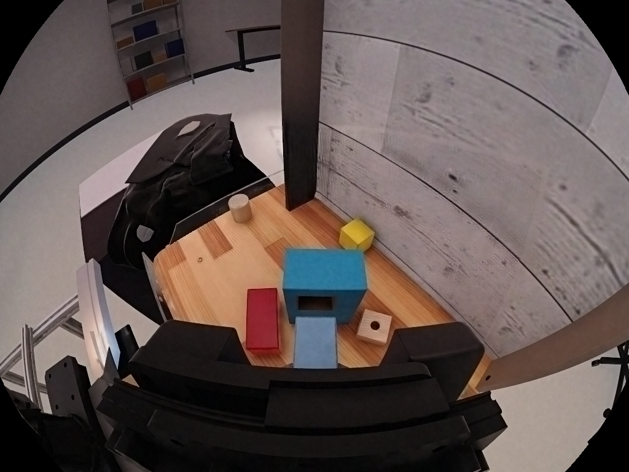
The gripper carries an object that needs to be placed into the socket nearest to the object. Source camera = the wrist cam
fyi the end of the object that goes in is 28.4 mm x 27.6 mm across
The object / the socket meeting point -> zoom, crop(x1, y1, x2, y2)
crop(210, 270, 350, 410)
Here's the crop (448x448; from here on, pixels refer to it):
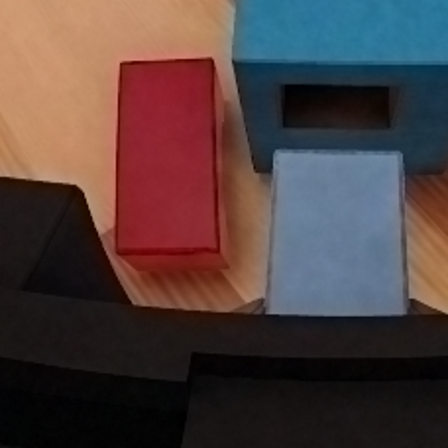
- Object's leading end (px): (337, 178)
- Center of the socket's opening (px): (338, 108)
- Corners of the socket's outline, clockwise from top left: (279, 84), (401, 85), (389, 129), (282, 127)
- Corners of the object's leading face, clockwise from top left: (274, 145), (402, 147), (392, 206), (279, 204)
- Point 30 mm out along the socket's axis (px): (338, 225)
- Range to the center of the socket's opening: 19.1 cm
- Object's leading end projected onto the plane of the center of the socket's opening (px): (337, 98)
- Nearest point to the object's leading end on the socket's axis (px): (338, 186)
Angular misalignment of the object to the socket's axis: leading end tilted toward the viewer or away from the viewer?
Away
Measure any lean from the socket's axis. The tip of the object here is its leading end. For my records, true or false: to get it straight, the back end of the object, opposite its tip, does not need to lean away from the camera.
False
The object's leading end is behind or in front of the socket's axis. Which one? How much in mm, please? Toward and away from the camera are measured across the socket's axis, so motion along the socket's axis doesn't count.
6.7 mm in front
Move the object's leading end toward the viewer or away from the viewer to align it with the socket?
Away
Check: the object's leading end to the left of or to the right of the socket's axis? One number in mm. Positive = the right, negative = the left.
-0.3
